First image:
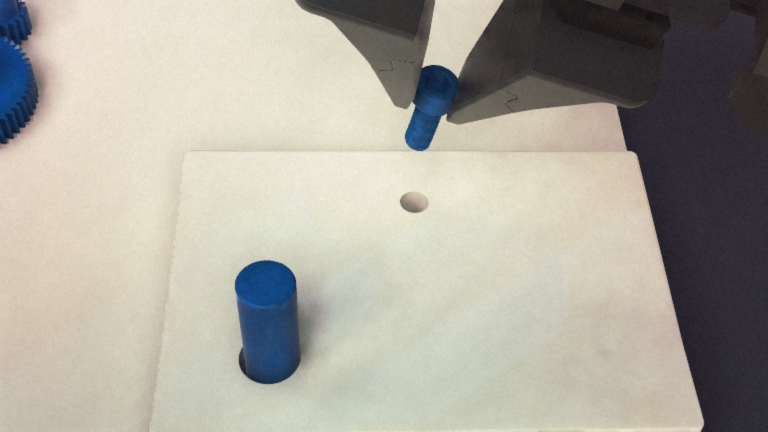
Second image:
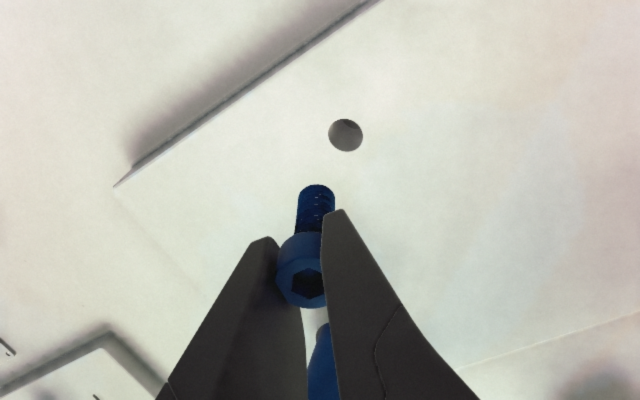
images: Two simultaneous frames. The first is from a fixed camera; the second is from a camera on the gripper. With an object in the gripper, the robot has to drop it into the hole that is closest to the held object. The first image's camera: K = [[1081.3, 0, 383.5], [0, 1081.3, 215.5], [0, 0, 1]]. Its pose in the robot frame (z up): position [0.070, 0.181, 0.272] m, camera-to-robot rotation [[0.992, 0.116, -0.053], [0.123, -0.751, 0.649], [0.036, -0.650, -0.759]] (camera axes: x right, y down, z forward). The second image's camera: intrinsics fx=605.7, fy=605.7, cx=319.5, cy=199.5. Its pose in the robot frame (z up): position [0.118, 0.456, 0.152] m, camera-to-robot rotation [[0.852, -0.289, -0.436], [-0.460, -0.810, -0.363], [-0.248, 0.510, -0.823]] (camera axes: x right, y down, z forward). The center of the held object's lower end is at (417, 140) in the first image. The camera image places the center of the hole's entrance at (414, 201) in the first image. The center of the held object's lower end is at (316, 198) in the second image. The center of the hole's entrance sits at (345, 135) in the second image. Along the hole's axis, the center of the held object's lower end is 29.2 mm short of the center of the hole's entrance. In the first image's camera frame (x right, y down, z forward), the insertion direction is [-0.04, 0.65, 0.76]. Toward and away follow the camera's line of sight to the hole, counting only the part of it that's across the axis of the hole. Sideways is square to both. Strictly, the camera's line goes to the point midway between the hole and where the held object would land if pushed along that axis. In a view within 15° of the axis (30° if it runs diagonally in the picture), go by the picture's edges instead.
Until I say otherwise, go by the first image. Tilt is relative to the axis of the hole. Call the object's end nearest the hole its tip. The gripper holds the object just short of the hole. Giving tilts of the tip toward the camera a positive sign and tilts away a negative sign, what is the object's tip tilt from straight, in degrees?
-8°
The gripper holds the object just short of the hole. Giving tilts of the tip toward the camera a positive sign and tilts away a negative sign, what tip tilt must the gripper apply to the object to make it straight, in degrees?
+8°
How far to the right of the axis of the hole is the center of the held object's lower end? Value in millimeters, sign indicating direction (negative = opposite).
-0.8
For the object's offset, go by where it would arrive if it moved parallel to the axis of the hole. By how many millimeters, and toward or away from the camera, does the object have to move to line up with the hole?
1.3 mm away from the camera.
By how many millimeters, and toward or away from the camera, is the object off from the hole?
1.3 mm toward the camera.
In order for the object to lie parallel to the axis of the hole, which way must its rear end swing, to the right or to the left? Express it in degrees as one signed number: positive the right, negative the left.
-9
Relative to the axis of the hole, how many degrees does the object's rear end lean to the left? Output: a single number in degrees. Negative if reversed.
-9
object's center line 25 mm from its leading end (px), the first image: (435, 88)
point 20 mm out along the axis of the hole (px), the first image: (418, 158)
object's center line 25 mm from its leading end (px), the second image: (309, 272)
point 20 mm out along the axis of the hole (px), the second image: (326, 172)
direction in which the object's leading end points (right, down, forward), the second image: [0.05, -0.55, 0.83]
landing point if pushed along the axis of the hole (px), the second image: (345, 141)
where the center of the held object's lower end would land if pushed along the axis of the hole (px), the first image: (411, 204)
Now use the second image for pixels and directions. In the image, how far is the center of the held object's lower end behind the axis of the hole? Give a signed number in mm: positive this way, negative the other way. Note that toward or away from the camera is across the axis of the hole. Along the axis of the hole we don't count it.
+1.5
